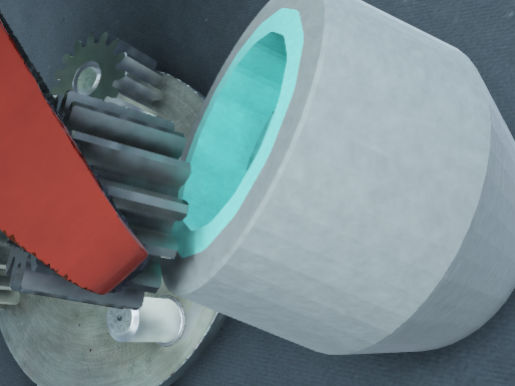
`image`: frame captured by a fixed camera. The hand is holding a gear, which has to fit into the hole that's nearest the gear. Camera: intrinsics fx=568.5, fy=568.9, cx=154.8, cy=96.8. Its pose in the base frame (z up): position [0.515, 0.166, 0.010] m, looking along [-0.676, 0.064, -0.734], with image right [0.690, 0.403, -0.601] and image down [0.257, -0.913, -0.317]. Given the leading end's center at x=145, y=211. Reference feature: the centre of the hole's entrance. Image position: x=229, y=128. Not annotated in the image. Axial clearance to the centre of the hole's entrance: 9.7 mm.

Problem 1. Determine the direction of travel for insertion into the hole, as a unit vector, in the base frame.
[0.64, 0.00, -0.77]

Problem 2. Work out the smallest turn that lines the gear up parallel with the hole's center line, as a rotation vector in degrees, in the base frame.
[-5, -13, -5]

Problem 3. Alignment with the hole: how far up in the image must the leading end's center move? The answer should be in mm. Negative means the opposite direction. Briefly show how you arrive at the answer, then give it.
Leading end at x=145, y=211, hole at x=229, y=128
Gap along the axis ≈ 9.7 mm
Pushed straight in, it lands at x=183, y=228
Its miss has a component of 109.2 px down in the image
Scale that way ≈ 4.42 px/mm
Offset = 109.2 / 4.42 = 24.7 mm
Answer: 24.7

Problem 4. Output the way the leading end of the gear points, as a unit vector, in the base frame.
[0.45, 0.12, -0.88]

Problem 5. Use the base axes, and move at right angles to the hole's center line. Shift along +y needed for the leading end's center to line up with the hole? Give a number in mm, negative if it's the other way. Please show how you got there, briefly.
Move down in the image ≈ -24.7 mm, along [0.02, -1.00, 0.02]
Move farther from the camera ≈ -2.8 mm, along [-0.77, -0.03, -0.64]
y: -24.7 × -1.0 + -2.8 × -0.03 = 24.8 mm
Answer: 24.8

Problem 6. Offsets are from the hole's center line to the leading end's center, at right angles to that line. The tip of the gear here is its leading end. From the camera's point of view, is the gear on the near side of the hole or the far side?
The far side.

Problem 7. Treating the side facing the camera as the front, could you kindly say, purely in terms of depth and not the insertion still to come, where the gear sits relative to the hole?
Behind it

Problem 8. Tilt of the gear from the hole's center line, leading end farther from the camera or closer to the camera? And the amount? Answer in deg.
farther, 13°

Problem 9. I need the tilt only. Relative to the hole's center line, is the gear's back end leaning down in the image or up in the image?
down

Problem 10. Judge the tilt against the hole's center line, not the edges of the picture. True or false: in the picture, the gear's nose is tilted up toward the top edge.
True
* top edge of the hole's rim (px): x=269, y=32
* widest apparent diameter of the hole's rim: 215 px
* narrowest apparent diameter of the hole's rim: 60 px
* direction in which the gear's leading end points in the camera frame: [0.89, 0.28, 0.35]
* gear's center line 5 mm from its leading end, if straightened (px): x=125, y=203
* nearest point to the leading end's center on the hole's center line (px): x=191, y=111
